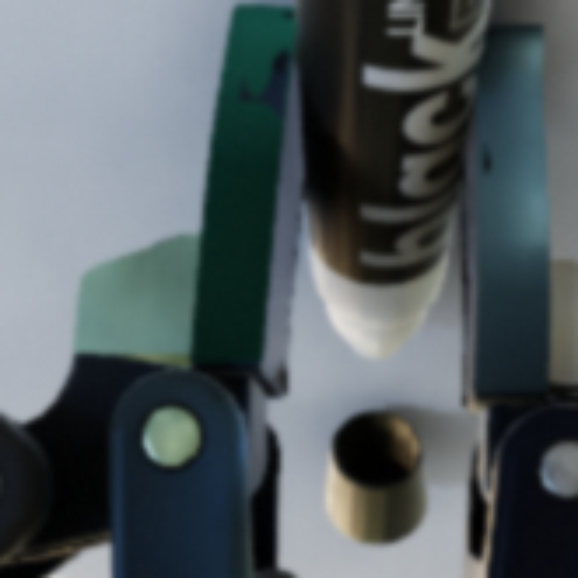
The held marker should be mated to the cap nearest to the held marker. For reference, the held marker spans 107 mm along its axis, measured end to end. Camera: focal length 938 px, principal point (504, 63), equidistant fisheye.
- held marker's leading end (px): (375, 335)
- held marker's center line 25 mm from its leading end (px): (379, 240)
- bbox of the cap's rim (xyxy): [335, 413, 418, 485]
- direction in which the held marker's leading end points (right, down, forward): [-0.13, 0.71, 0.69]
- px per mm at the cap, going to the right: 5.7
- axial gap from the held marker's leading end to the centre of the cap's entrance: 33 mm
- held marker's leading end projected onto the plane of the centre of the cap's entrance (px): (375, 437)
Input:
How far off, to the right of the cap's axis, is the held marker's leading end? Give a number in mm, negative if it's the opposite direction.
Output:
0
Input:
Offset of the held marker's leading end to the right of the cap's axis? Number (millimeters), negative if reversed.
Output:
0
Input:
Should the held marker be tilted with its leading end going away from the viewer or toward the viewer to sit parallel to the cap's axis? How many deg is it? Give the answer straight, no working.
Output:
toward, 5 degrees
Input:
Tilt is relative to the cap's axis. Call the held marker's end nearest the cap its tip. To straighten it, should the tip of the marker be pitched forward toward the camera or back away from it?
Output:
The tip should be pitched forward toward the camera.
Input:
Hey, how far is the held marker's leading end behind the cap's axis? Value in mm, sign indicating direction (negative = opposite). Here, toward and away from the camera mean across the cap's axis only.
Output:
+2
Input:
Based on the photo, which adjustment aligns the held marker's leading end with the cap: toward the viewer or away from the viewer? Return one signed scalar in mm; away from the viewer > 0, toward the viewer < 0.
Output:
-2
